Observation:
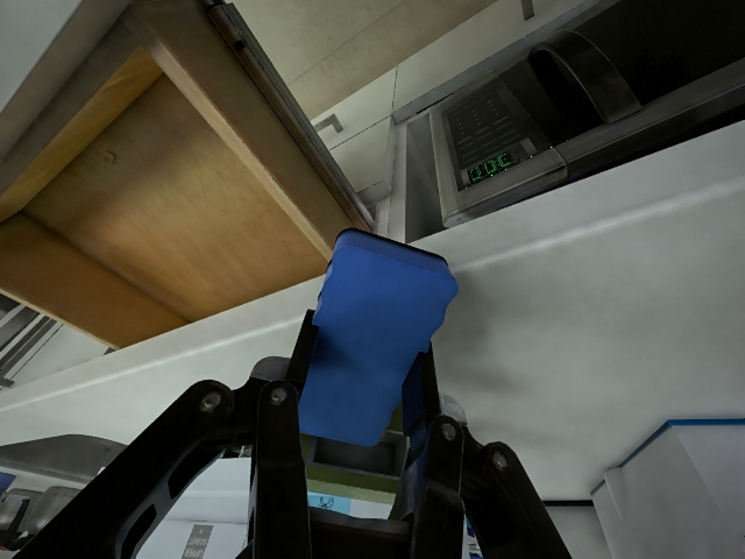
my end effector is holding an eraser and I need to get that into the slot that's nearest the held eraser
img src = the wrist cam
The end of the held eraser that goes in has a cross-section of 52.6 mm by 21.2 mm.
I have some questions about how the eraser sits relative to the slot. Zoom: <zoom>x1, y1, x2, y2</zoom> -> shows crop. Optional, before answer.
<zoom>220, 209, 570, 559</zoom>
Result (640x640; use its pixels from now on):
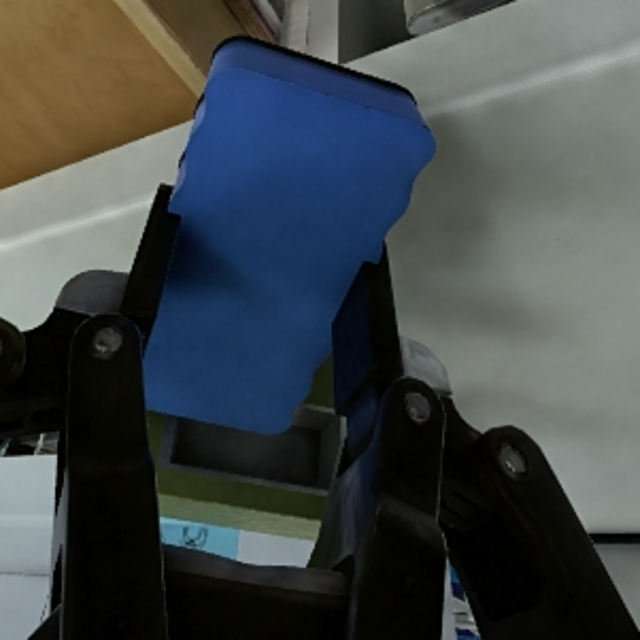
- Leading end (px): (203,390)
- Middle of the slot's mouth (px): (260,437)
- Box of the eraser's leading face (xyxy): [119, 345, 275, 438]
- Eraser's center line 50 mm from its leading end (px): (253,266)
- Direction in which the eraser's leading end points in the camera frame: [-0.32, 0.85, 0.42]
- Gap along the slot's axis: 7.7 mm
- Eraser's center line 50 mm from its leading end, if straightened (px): (244,324)
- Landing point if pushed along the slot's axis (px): (198,397)
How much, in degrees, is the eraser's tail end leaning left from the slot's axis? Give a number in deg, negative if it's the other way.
-3
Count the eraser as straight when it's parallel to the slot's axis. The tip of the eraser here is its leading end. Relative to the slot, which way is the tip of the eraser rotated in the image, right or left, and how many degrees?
Left, 3 degrees
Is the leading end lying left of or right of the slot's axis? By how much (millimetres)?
Left, 20.3 mm
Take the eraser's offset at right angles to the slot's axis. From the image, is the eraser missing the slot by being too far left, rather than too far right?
Yes
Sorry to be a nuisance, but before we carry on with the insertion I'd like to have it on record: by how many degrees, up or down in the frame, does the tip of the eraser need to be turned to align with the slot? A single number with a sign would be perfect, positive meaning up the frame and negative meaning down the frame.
+20°
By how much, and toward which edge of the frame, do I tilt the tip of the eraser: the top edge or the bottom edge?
20° toward the top edge
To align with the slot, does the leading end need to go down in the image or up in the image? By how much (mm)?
Down, 9.7 mm
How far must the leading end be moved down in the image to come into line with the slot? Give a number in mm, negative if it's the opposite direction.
9.7
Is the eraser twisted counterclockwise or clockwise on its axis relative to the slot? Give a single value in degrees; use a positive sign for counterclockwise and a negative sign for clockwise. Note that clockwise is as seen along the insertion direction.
-1
